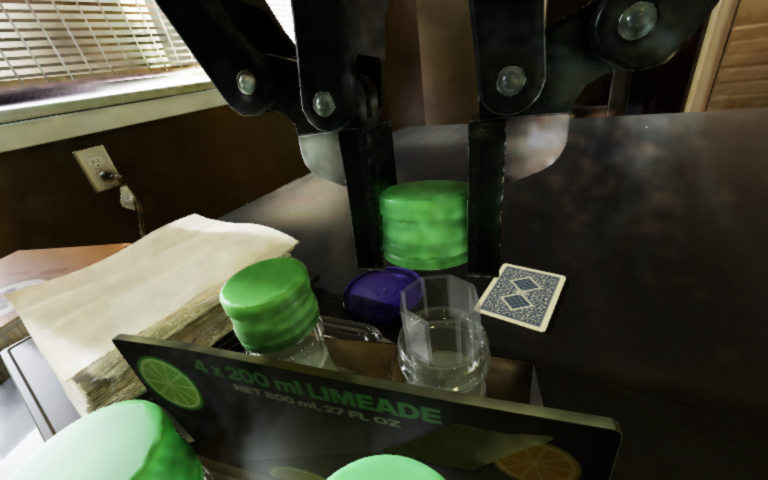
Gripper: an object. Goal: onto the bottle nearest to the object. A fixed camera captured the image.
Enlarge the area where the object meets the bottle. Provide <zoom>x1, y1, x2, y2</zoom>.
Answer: <zoom>290, 150, 540, 400</zoom>
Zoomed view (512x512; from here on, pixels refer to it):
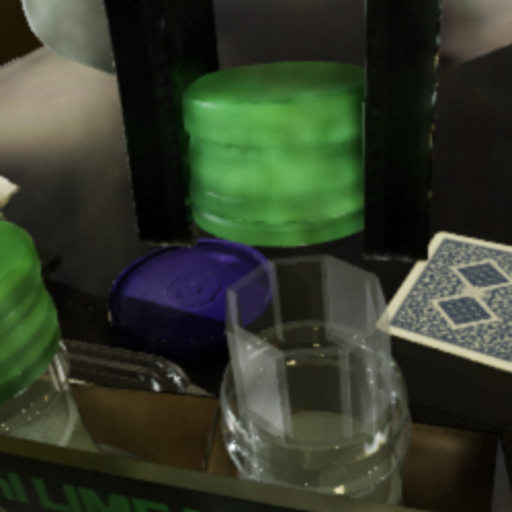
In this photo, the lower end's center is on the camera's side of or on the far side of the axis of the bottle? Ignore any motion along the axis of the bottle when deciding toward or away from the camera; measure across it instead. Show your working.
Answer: Lower end at (284, 207), bottle at (302, 301)
Gap along the axis ≈ 5.6 mm
Pushed straight on, it lands at (288, 241)
Its miss has a component of 60.3 px away from the camera
Scale that way ≈ 4.6 px/mm
Offset = 60.3 / 4.6 = 13.1 mm
Answer: Far side
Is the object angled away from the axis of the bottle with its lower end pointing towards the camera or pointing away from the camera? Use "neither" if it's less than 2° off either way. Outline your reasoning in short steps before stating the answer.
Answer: Lower end at (284, 207)
10 mm back along its center line: (281, 136)
If it were straight, that would be at (278, 140)
The difference has a component of 5.0 px away from the camera
At about 3.3 px/mm, that's 5.0 / 3.3 = 1.5 mm
Its top leans asin(1.5 / 10) = 9° that way, so its lower end points towards the camera
Answer: Towards
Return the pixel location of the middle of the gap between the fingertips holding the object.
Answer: (290, 224)
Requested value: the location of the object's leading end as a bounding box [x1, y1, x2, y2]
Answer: [192, 175, 381, 248]
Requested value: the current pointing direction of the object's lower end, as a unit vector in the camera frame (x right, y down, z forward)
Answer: [0.09, 0.94, 0.34]
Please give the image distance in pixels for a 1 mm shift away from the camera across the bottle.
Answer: 5.3
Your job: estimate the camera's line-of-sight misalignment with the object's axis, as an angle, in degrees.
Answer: 68
